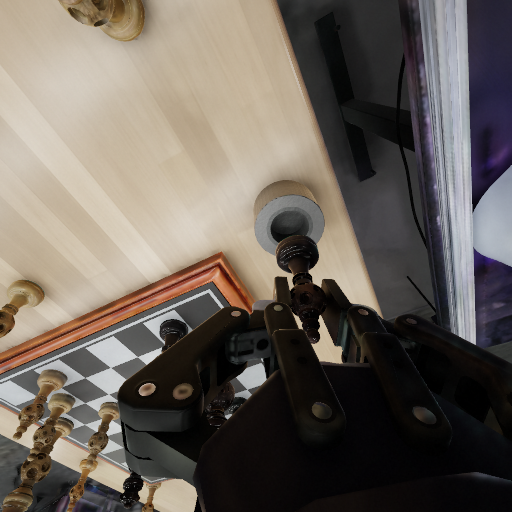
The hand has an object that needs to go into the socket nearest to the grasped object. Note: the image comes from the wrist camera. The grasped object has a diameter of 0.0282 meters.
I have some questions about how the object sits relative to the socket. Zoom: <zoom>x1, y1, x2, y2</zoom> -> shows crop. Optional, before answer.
<zoom>210, 130, 440, 360</zoom>
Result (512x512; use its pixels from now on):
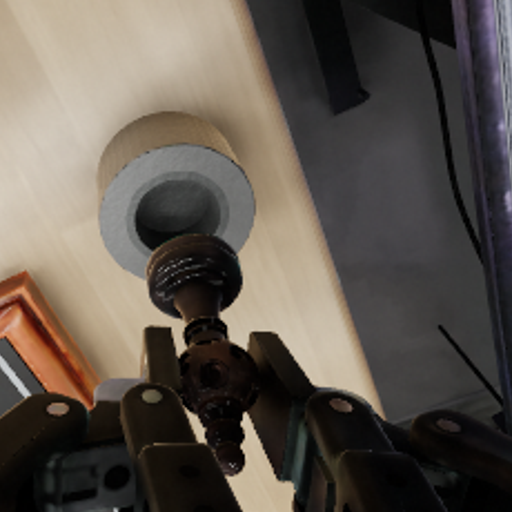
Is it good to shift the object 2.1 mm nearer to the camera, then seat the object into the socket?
No. That move goes the wrong way. Tilt the object's tail end 3° to the right and 9° nearer to the camera, pivoting on its leading end. Move the object 2.1 mm further from the camera. Then guide it straight in.
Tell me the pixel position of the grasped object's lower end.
(191, 267)
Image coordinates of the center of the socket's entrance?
(177, 219)
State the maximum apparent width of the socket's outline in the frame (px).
87 px
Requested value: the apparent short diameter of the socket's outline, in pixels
76 px
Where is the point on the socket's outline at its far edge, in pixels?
(187, 254)
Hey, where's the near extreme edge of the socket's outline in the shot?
(166, 180)
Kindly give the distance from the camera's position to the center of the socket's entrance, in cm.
22.3 cm
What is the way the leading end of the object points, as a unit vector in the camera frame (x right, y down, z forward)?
[-0.03, -0.67, 0.74]
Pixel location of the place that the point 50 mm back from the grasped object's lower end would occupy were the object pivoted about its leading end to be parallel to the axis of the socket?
(224, 378)
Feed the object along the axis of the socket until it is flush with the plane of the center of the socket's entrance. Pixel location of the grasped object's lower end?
(175, 214)
